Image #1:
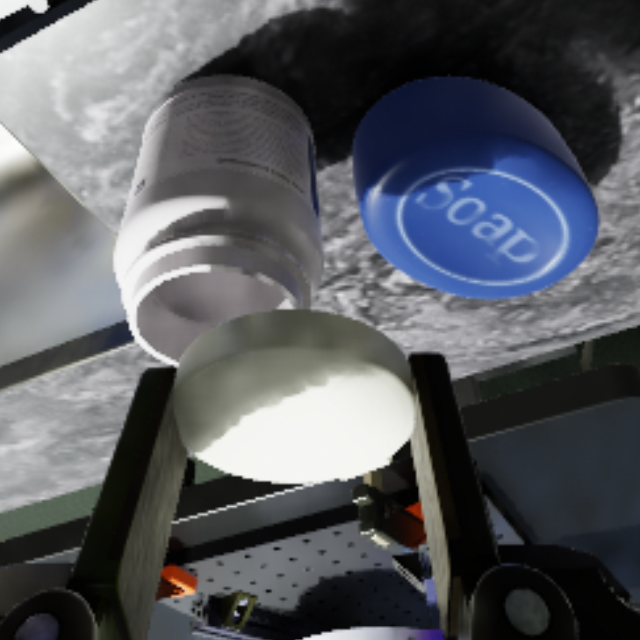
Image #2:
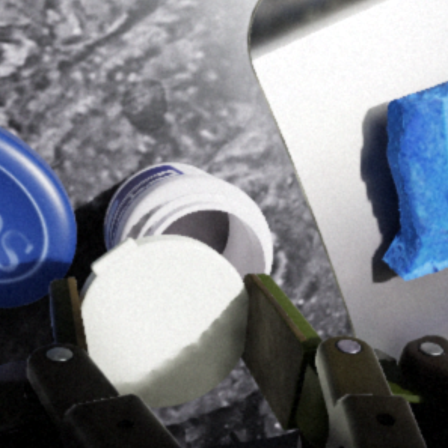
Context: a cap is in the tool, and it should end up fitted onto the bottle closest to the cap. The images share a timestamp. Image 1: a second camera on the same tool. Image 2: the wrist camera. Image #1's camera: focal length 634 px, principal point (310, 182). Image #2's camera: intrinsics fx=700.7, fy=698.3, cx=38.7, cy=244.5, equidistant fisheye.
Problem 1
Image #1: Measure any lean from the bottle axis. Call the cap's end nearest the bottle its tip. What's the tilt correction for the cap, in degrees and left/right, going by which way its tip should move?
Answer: 2° left
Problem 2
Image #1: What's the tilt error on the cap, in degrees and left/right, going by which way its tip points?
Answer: 2° right
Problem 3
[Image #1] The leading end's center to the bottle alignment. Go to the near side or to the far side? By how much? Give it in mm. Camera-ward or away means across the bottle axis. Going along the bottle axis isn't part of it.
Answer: far side, 8.7 mm
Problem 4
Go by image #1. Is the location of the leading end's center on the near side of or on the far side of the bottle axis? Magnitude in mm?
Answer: near side, 8.7 mm
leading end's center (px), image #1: (294, 385)
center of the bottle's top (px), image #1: (216, 324)
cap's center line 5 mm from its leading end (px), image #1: (293, 410)
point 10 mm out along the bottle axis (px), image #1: (213, 364)
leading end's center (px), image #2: (160, 317)
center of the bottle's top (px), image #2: (207, 269)
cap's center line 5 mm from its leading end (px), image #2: (164, 324)
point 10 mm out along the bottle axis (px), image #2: (216, 278)
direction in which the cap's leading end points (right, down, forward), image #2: [-0.03, -0.25, 0.97]
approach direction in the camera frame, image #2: [0.00, -0.21, 0.98]
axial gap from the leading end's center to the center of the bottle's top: 20.0 mm
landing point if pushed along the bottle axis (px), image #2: (149, 295)
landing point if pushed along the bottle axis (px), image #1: (291, 299)
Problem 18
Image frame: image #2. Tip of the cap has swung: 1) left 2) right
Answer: 1
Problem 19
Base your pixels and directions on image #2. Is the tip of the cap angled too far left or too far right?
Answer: Too far left
